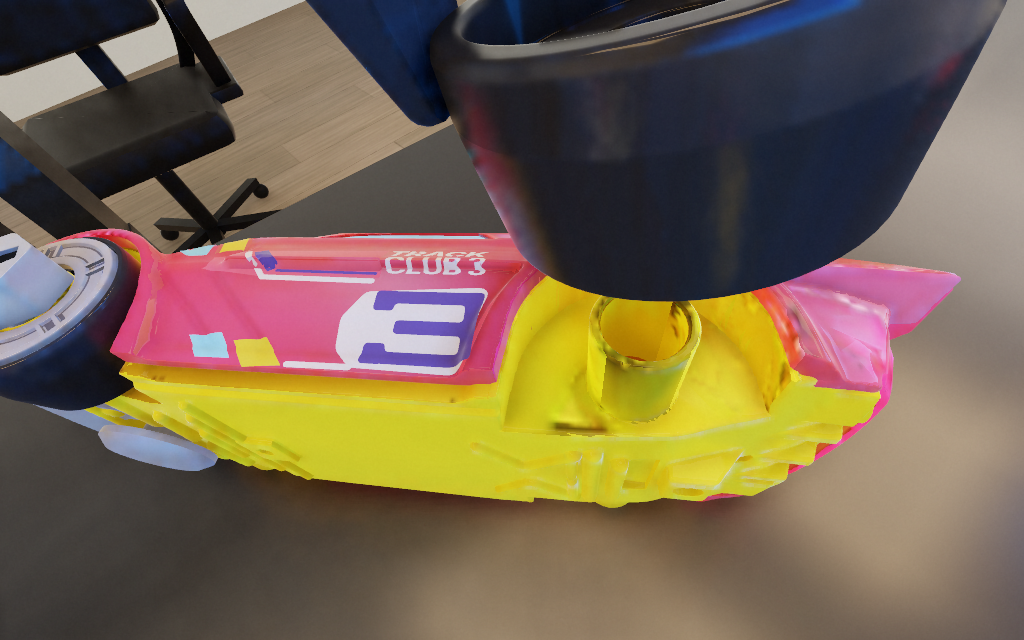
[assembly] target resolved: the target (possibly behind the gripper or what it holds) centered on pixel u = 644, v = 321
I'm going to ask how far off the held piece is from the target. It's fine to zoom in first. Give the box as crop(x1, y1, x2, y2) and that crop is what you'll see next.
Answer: crop(370, 0, 920, 550)
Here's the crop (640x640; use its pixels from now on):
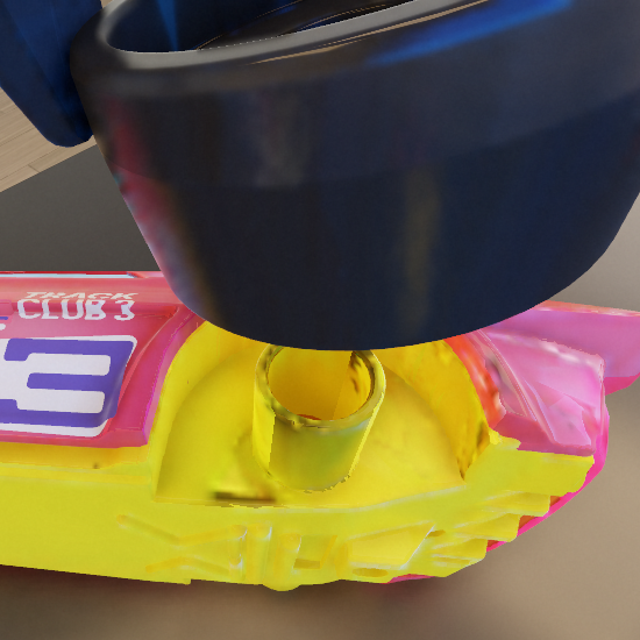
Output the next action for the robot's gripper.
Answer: Tilt the held piece's back end 12.1° right and 4.6° towards the camera, pivoting on its lower end. Then slide it straight on.
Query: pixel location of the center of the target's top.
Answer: (319, 374)
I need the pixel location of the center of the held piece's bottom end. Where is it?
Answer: (356, 205)
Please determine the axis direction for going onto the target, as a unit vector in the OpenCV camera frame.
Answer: [0.12, 0.57, 0.81]
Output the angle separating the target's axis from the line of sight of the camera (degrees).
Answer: 35.6
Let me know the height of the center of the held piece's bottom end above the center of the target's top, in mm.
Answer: 31.9
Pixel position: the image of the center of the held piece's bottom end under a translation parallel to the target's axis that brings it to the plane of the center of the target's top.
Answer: (319, 374)
